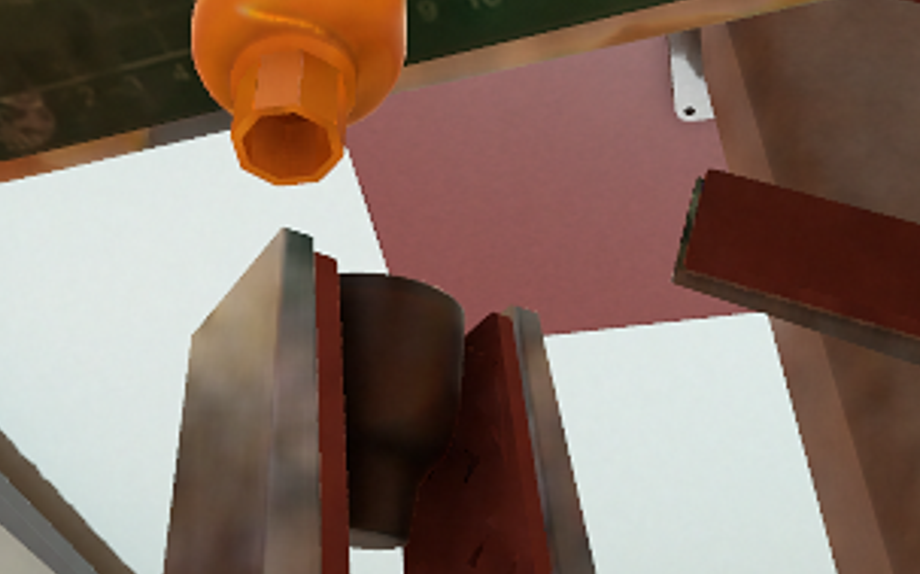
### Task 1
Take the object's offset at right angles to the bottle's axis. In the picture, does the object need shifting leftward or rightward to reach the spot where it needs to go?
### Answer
It needs shifting leftward.
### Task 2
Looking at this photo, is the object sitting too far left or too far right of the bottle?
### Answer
It's sitting too far right.
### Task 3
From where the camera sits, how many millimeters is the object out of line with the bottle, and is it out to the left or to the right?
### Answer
12 mm, to the right
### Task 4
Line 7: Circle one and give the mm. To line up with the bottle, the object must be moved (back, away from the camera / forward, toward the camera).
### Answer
Back, away from the camera, 5 mm
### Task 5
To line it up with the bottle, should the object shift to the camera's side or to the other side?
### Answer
the other side
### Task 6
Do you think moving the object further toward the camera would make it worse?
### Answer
Yes
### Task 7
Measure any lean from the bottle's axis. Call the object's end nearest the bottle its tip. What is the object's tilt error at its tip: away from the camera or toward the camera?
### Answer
The tip is off by 18° toward the camera.
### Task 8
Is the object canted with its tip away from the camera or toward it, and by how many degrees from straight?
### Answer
Tip toward the camera, 18°
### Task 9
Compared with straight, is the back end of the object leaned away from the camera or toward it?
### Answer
Away from the camera
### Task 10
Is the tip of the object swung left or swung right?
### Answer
It's swung right.
